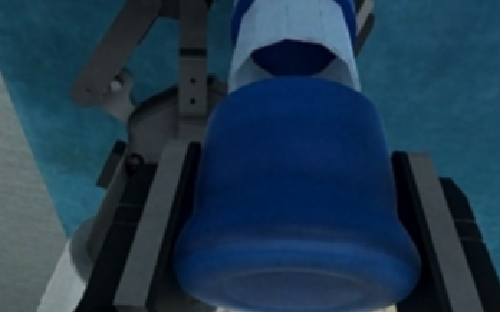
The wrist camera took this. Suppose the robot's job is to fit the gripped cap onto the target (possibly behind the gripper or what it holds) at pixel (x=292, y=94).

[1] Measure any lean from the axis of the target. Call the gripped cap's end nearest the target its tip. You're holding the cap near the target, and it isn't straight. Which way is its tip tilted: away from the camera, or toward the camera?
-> toward
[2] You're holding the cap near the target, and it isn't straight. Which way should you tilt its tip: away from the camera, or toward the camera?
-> away
